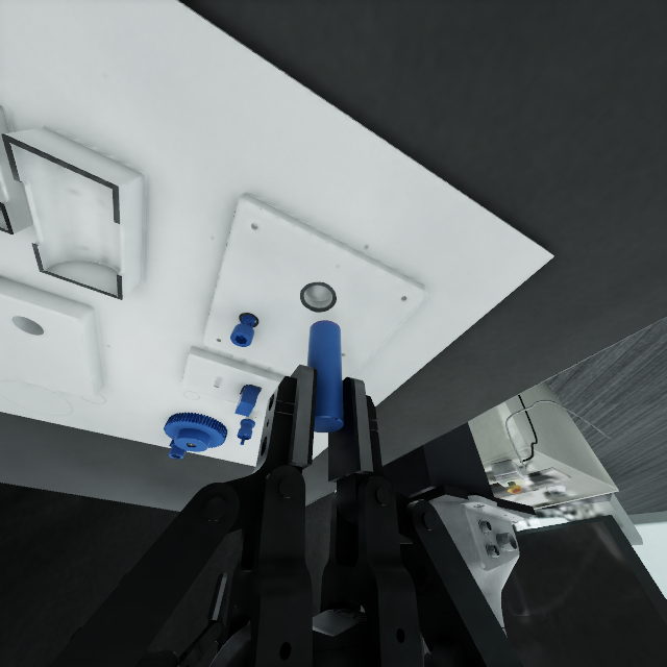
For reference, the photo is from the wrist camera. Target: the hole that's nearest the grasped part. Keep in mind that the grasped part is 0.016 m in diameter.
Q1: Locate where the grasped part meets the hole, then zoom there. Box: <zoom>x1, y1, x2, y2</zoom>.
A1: <zoom>250, 250, 480, 480</zoom>
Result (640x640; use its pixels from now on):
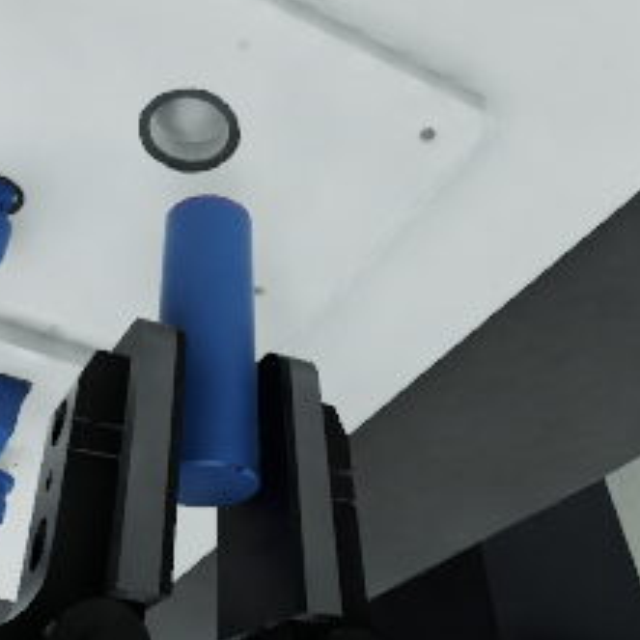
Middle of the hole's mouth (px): (189, 131)
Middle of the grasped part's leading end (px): (208, 222)
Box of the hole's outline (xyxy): [149, 98, 229, 162]
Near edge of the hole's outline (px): (192, 97)
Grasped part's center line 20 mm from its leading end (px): (206, 312)
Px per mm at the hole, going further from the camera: 3.8
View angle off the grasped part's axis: 48°
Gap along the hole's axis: 30 mm
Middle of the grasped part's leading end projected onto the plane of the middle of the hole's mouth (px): (216, 127)
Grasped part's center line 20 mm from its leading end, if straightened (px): (201, 305)
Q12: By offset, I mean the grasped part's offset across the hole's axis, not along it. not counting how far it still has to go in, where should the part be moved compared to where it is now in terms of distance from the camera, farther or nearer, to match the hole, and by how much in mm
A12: farther, 2 mm
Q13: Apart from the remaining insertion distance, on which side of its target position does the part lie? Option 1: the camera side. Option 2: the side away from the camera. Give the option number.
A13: 1
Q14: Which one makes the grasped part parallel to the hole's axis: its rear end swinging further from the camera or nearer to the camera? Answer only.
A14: Nearer
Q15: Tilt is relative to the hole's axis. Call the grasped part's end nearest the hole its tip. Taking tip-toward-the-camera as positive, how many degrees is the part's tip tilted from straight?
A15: 5 degrees
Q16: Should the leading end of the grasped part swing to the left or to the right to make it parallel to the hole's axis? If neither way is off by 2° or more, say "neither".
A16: Right
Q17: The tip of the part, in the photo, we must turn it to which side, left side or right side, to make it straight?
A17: right
